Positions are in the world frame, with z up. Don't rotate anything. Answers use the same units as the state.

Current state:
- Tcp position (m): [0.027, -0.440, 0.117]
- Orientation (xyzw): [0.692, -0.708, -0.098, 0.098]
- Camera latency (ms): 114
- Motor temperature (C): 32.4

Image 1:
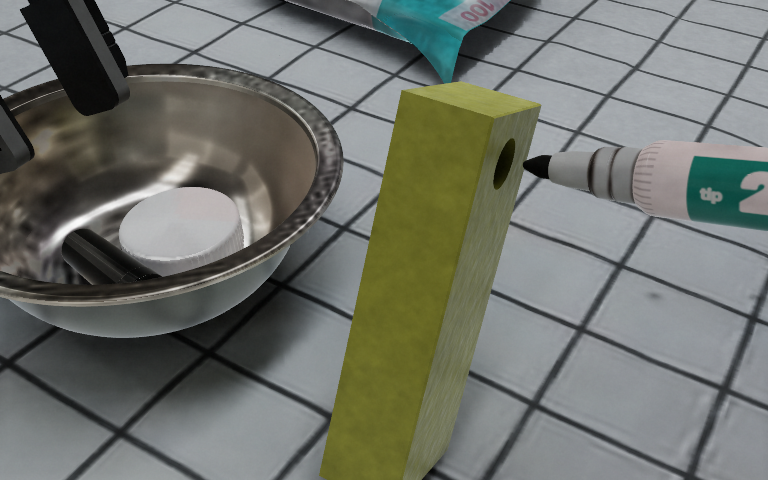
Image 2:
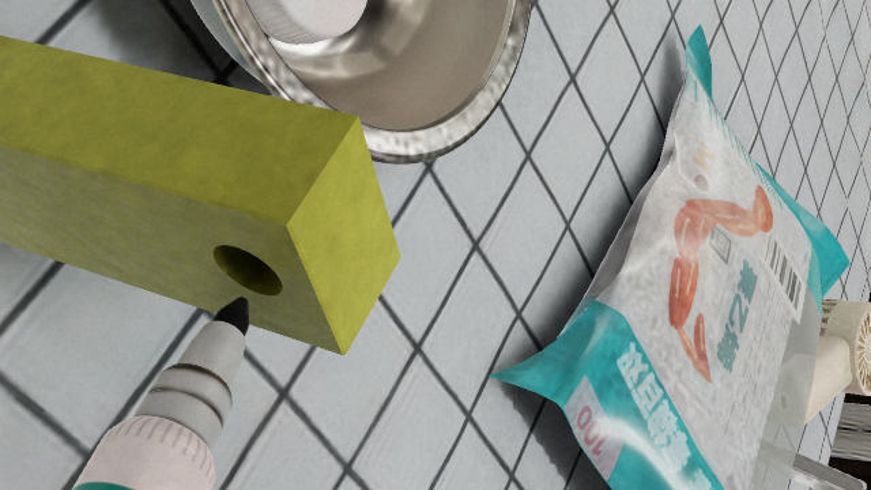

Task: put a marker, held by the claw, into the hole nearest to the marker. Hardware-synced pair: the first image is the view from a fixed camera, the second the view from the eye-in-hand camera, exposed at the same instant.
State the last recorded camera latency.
114 ms
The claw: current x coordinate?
0.027 m
